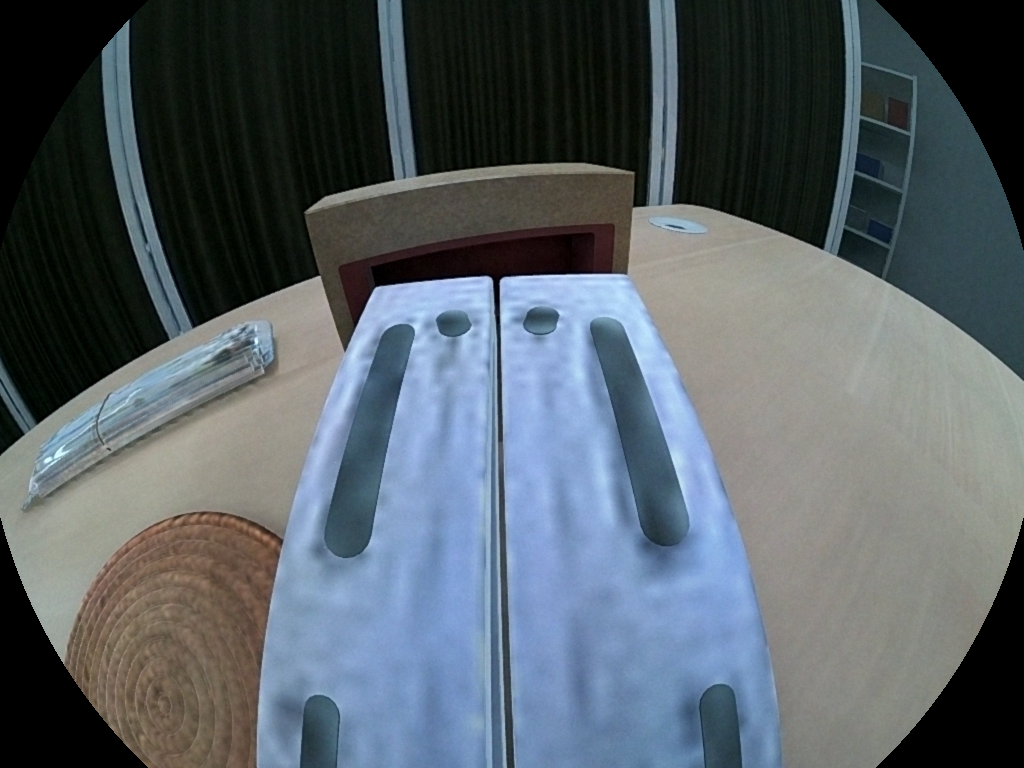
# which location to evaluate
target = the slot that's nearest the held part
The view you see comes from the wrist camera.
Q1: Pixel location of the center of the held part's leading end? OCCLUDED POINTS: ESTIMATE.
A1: (503, 308)
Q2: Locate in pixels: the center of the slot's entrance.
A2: (489, 281)
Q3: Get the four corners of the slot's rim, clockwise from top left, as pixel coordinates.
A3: (364, 266), (594, 230), (591, 299), (383, 341)
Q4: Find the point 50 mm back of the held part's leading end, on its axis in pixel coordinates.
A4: (509, 501)
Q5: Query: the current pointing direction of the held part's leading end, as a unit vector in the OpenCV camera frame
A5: [-0.03, -0.72, 0.69]
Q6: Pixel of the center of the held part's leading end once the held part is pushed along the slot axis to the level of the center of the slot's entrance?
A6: (491, 291)
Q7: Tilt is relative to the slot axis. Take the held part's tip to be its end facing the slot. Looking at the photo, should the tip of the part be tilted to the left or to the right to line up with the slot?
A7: To the left.
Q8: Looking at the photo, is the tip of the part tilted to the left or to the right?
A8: To the right.
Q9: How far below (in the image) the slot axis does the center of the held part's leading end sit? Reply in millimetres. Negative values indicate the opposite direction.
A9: 3
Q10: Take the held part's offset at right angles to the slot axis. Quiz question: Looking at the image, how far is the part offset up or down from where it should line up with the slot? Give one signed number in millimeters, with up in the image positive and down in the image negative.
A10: -3 mm
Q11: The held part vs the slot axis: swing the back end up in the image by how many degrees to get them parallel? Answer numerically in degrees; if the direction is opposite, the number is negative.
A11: 9
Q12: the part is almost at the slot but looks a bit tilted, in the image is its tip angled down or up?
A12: its tip is angled up.
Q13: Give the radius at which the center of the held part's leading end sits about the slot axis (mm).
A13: 3 mm
